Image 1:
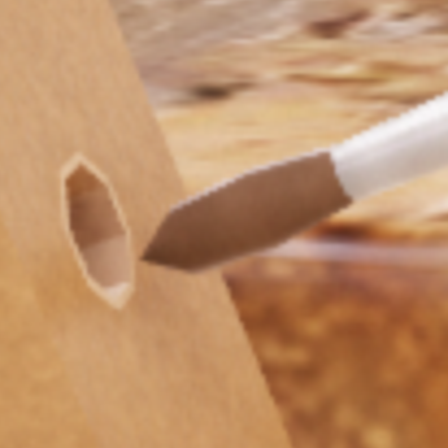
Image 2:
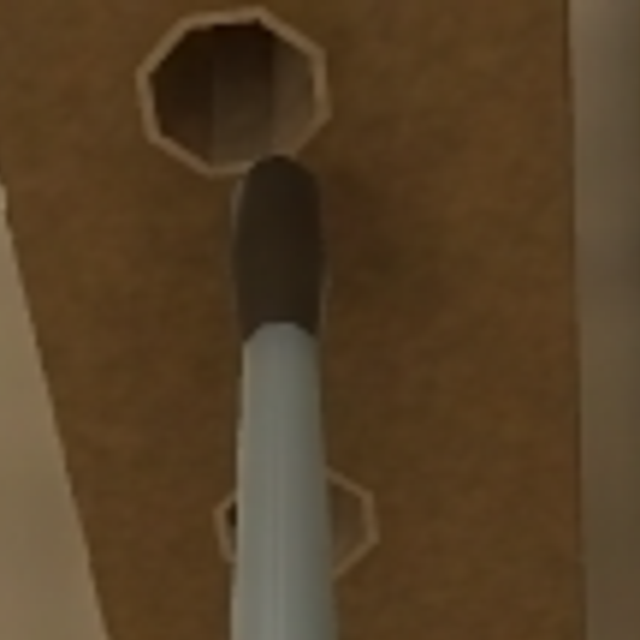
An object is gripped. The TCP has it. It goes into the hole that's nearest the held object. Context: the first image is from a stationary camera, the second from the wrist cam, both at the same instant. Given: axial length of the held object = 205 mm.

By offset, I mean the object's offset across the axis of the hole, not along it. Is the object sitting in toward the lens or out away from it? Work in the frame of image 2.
out
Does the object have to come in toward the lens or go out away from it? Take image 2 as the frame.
in
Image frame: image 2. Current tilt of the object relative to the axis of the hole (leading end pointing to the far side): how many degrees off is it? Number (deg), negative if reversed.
4
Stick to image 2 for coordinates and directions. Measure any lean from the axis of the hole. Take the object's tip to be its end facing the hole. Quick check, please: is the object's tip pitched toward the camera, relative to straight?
No
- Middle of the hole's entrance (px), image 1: [98, 230]
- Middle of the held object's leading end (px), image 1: [139, 260]
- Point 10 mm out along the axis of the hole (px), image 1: [215, 192]
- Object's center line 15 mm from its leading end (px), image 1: [309, 188]
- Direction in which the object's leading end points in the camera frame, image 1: [-0.87, 0.39, 0.29]
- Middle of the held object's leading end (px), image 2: [277, 154]
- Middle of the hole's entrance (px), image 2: [233, 94]
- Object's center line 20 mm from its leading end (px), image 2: [281, 375]
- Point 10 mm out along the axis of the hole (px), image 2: [233, 212]
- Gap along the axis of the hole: 1.2 mm
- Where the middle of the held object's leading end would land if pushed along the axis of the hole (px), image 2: [276, 140]
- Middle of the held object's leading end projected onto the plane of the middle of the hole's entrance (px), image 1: [124, 264]
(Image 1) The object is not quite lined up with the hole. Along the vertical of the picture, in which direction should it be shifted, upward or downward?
Upward
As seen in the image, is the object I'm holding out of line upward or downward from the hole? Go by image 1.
downward
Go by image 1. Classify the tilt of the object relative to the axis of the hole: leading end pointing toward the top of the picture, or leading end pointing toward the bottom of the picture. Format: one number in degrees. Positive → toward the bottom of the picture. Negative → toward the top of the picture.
4
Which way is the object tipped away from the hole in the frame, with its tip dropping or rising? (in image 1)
dropping
